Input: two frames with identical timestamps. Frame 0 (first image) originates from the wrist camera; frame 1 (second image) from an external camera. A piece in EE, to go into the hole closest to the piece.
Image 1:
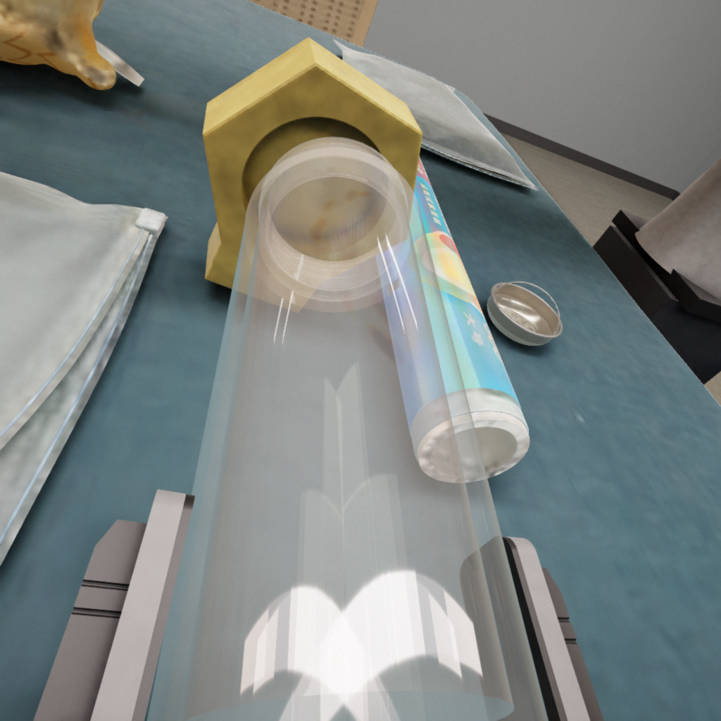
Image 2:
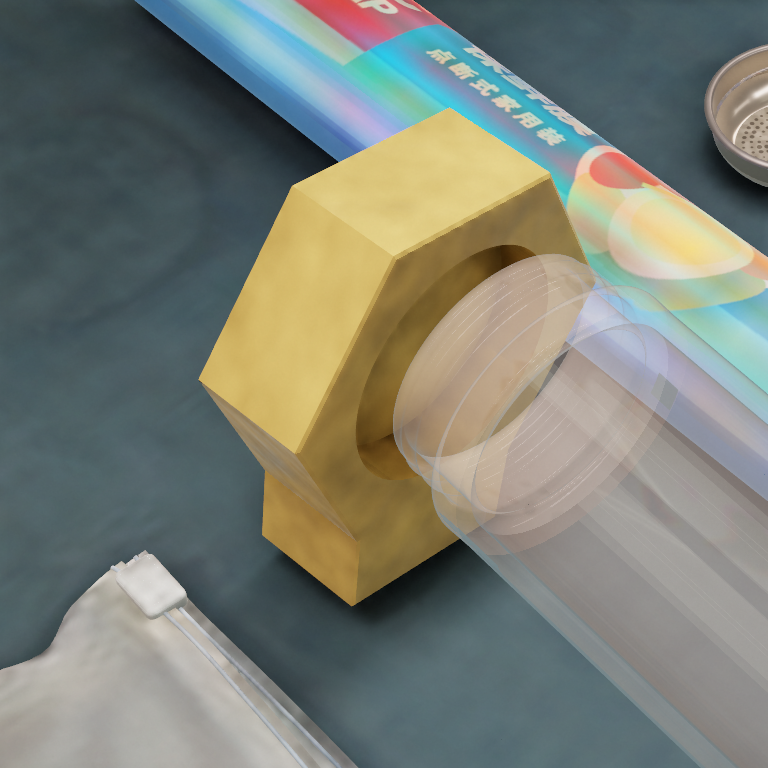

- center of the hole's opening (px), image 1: (316, 193)
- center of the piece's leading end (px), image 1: (333, 207)
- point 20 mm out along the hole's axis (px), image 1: (321, 219)
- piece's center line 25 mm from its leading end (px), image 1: (334, 241)
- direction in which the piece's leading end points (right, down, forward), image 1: [-0.05, -0.73, 0.68]
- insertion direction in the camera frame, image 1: [-0.15, -0.72, 0.67]
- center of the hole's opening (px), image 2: (454, 364)
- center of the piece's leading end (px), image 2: (492, 359)
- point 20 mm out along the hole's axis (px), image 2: (519, 410)
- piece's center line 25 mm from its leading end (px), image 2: (566, 426)
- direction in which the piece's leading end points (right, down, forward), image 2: [-0.63, -0.59, 0.51]
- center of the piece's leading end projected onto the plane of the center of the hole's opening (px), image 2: (478, 350)
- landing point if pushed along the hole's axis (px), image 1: (332, 201)
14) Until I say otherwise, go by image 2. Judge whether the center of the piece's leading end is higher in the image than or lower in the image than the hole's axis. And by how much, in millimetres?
6 mm higher
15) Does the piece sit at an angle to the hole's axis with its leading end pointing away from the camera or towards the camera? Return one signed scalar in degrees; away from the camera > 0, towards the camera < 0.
1
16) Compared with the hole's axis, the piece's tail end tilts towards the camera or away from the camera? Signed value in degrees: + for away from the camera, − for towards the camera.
-1
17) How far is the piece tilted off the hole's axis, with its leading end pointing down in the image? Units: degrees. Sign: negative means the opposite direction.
-6
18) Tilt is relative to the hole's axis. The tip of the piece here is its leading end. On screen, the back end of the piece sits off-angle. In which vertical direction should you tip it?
Up
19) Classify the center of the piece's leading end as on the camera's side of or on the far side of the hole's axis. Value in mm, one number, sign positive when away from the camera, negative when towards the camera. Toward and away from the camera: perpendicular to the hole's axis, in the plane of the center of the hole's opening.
5
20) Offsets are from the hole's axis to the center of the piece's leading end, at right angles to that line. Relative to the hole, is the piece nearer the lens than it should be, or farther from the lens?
Farther
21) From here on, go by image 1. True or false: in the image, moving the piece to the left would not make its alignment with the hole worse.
True
